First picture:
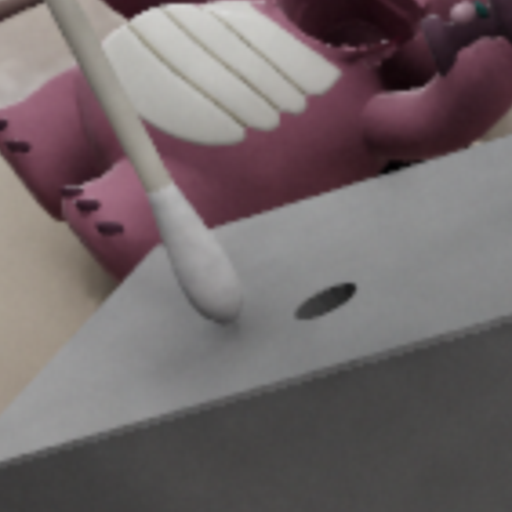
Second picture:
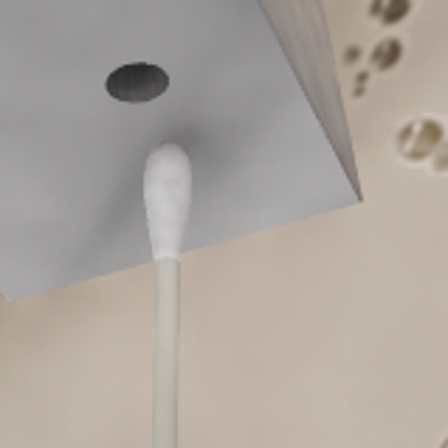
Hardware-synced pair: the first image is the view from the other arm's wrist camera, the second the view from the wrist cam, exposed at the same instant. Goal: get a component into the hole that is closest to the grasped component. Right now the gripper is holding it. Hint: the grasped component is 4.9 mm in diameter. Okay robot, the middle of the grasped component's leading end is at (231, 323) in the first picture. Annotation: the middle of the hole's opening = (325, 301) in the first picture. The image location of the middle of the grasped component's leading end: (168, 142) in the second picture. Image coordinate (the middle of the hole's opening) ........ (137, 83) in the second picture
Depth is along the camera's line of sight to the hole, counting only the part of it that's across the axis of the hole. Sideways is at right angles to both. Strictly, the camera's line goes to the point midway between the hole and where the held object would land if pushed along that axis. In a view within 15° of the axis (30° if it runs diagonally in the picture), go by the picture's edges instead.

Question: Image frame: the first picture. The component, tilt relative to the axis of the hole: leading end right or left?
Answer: Left

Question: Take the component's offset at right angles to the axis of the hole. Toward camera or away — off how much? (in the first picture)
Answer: 6.0 mm away from the camera.

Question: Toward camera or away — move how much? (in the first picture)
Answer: 6.0 mm toward the camera.

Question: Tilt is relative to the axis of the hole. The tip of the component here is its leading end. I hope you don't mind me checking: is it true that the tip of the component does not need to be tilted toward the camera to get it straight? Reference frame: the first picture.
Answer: Yes
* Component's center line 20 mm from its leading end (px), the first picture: (127, 126)
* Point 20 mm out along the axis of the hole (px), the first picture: (217, 106)
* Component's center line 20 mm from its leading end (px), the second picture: (166, 318)
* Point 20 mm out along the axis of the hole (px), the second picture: (155, 263)
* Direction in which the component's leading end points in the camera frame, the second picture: [0.00, -0.91, 0.42]
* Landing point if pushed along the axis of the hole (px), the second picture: (168, 140)
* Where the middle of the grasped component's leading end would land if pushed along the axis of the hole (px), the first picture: (232, 325)
